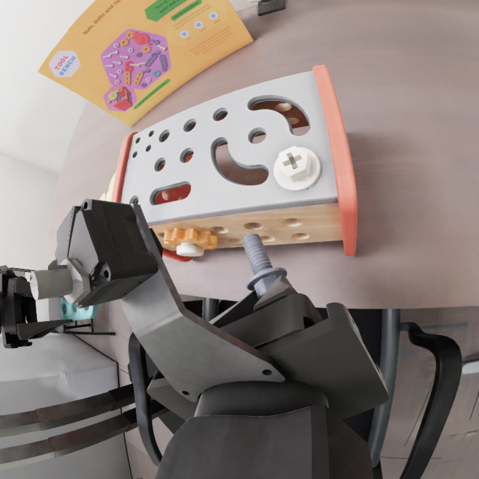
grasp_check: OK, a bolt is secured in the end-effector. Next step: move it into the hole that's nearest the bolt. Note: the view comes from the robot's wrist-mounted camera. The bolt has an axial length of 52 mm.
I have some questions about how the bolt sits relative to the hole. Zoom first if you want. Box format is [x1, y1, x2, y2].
[200, 190, 300, 290]
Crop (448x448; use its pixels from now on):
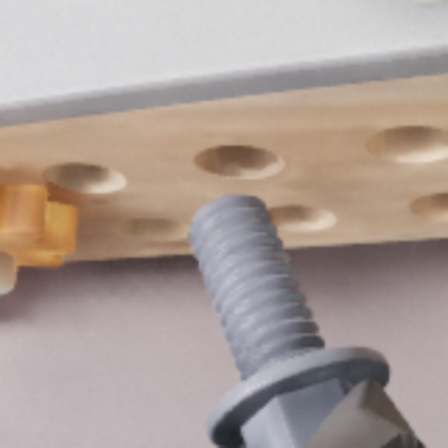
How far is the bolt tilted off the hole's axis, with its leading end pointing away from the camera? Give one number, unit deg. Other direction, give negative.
15
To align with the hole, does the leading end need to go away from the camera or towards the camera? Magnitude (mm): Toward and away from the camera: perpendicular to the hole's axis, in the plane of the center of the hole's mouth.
Away, 3.8 mm
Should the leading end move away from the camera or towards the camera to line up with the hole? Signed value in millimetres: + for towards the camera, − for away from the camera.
-3.8
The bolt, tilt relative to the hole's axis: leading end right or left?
Left
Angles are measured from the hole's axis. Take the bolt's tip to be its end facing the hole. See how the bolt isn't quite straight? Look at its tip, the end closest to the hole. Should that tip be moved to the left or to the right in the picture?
Right
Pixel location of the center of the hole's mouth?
(238, 162)
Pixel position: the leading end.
(226, 212)
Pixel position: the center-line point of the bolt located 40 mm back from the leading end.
(300, 400)
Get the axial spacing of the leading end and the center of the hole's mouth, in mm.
11.7 mm
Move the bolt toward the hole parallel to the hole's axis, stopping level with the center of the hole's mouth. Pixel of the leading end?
(229, 154)
